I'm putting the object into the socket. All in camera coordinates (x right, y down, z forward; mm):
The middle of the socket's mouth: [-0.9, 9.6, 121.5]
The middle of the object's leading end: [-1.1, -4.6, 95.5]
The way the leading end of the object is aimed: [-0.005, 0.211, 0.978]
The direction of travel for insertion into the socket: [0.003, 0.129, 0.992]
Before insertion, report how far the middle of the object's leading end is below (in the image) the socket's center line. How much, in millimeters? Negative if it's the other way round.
-11
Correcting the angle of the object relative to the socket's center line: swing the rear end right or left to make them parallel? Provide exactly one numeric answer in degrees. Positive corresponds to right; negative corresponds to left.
0
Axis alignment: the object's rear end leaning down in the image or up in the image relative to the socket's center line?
up
